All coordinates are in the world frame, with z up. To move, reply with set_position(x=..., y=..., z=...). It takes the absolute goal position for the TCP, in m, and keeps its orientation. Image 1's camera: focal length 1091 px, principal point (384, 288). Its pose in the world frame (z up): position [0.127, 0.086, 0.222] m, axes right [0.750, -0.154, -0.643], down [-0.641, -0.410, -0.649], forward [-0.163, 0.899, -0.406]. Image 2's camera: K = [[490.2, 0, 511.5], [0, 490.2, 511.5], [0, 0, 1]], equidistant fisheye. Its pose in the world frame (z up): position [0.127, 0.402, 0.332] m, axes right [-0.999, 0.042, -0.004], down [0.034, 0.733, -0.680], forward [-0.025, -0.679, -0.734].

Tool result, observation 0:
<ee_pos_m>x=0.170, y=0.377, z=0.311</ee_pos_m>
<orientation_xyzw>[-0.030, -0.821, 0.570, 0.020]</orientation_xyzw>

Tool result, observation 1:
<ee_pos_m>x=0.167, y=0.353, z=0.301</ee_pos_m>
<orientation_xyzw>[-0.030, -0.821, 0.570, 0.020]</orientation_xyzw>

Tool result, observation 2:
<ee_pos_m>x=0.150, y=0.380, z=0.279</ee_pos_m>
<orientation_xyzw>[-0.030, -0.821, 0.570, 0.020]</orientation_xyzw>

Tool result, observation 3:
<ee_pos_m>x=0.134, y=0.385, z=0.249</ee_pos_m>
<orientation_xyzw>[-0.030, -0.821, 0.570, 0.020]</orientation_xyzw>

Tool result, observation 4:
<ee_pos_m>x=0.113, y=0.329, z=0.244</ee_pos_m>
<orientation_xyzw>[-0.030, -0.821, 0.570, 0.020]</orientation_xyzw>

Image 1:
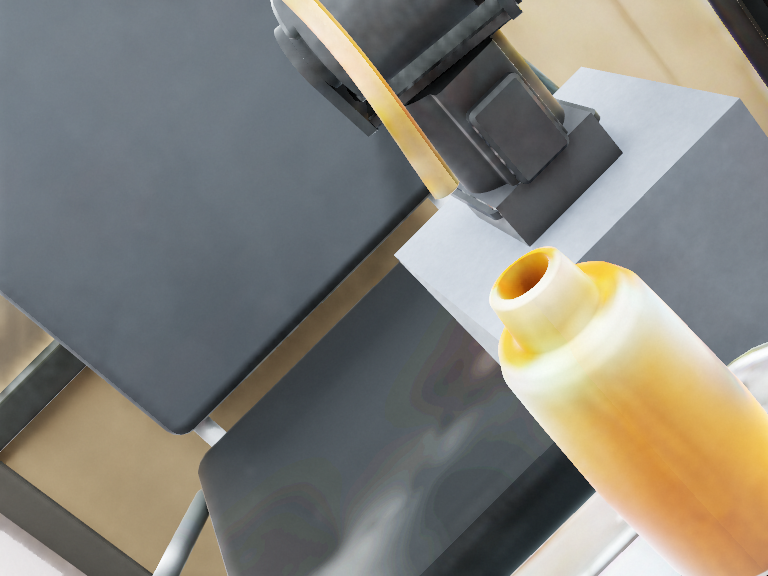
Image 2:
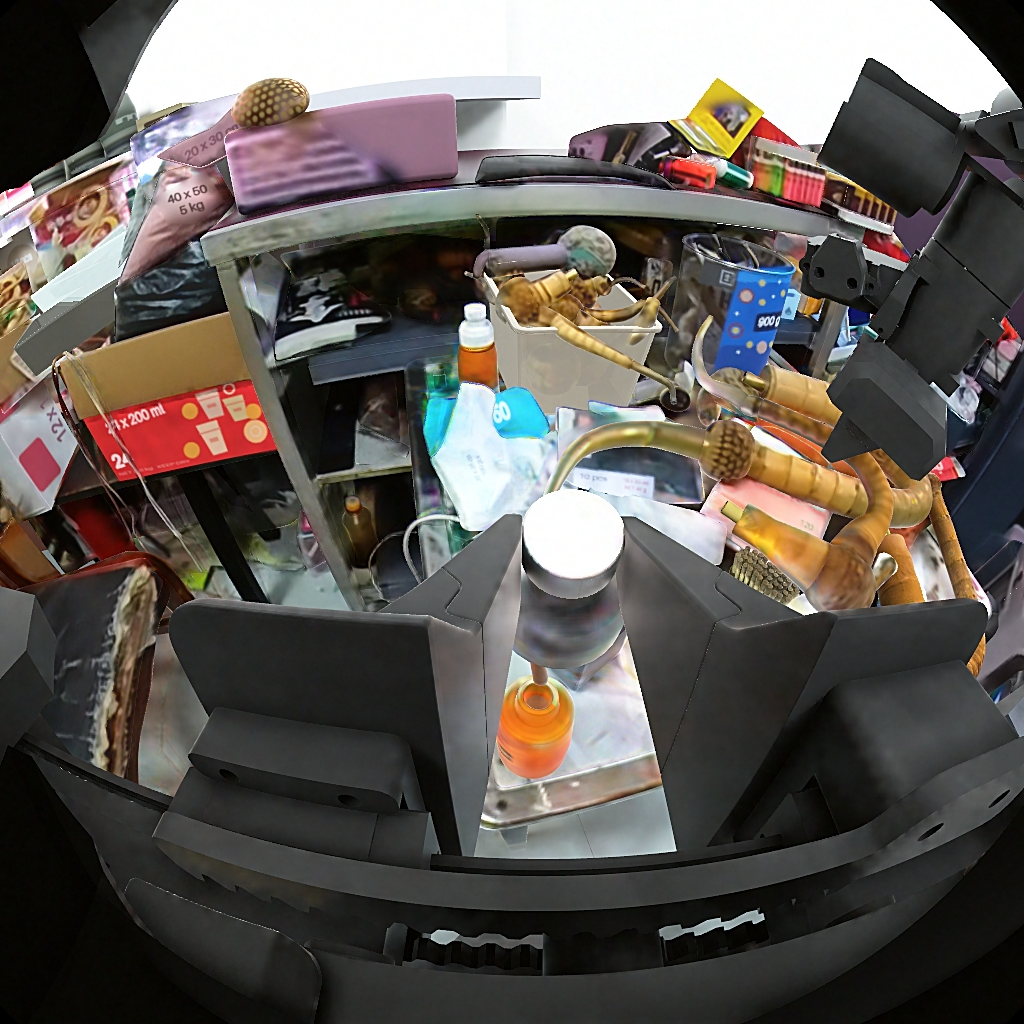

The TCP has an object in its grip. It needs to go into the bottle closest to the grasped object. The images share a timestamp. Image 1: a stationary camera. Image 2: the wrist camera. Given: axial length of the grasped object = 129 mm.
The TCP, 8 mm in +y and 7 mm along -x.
set_position(x=0.106, y=0.337, z=0.244)

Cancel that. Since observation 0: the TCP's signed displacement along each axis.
x=-0.057, y=-0.048, z=-0.067
